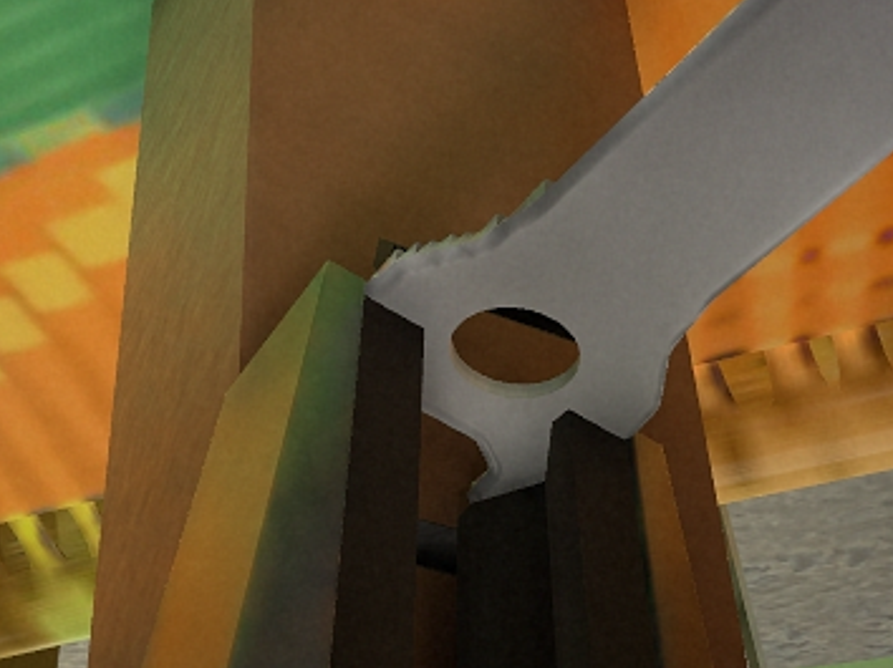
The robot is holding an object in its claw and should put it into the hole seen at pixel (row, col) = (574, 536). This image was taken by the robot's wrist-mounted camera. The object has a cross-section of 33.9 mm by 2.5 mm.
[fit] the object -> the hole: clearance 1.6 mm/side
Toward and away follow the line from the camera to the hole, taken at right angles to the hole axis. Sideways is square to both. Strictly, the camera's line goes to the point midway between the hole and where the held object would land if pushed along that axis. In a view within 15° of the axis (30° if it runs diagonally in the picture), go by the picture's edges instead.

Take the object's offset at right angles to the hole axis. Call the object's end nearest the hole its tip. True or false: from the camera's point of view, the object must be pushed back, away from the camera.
True
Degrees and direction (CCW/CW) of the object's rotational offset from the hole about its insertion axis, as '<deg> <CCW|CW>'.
13 CW
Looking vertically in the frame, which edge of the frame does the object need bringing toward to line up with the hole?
The bottom edge
